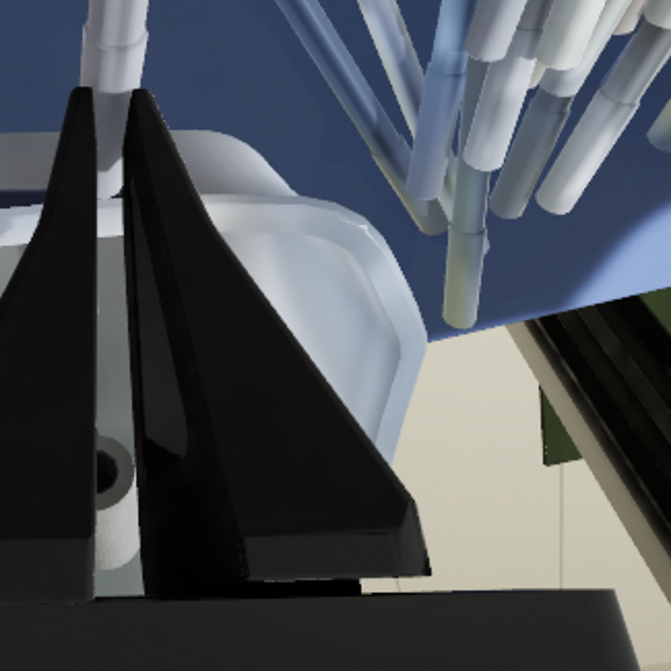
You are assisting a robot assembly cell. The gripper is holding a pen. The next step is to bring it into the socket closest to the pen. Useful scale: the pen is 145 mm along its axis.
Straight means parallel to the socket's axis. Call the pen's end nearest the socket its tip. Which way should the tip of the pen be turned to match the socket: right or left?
Right

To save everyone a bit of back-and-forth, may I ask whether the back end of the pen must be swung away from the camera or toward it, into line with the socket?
Away

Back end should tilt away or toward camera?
away

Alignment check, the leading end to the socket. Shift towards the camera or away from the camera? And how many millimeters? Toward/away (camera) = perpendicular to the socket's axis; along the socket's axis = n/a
3.0 mm away

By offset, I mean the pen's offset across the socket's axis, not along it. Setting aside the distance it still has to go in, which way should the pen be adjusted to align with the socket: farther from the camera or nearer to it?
Farther

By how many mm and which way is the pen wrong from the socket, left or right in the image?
11.3 mm right

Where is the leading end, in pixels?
[98, 183]

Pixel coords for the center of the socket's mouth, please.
[95, 471]

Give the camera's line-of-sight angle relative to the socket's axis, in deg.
30

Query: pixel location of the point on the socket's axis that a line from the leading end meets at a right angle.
[42, 182]

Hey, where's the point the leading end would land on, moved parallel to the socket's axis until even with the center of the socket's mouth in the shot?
[135, 474]
